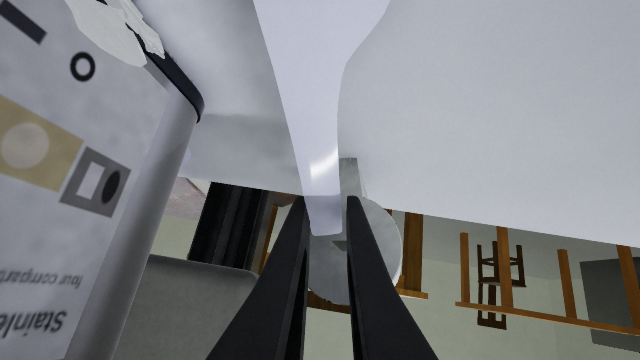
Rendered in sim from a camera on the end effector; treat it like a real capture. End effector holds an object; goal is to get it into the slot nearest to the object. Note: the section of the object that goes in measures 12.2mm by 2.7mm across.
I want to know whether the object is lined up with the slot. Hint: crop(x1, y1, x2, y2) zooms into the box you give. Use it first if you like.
crop(290, 170, 420, 300)
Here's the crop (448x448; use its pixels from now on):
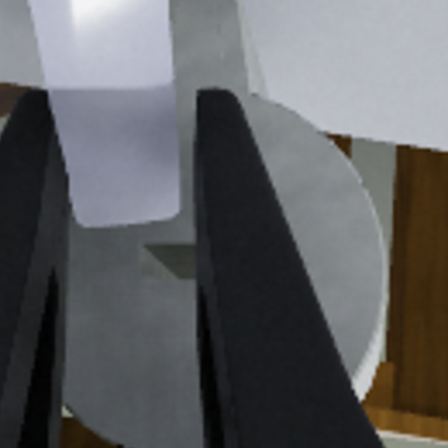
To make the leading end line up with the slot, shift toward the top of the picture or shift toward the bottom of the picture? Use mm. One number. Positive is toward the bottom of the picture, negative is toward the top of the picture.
2.3
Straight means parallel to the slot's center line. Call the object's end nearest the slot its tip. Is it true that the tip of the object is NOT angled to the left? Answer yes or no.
no
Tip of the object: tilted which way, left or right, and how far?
12.1° to the left
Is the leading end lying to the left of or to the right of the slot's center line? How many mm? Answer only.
left, 4.7 mm
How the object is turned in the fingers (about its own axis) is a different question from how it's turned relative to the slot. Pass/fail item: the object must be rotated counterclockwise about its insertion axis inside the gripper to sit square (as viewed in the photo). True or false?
False
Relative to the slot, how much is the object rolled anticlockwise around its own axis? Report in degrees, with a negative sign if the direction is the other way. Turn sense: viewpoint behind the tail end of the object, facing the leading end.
9.0
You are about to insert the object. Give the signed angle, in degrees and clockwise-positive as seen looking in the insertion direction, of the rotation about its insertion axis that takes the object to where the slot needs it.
+9.0°
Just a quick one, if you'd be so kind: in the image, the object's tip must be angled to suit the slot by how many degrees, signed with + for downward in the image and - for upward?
-4.2°
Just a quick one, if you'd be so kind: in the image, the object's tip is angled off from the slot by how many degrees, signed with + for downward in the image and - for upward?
+4.2°
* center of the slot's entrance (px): [191, 261]
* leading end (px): [127, 218]
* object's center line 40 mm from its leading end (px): [121, 77]
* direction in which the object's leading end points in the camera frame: [0.04, 0.46, 0.89]
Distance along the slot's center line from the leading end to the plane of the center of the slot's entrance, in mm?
Unclear when looking along the axis: about 10 to 25 mm. A side view would help.
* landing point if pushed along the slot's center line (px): [156, 245]
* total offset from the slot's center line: 5.3 mm
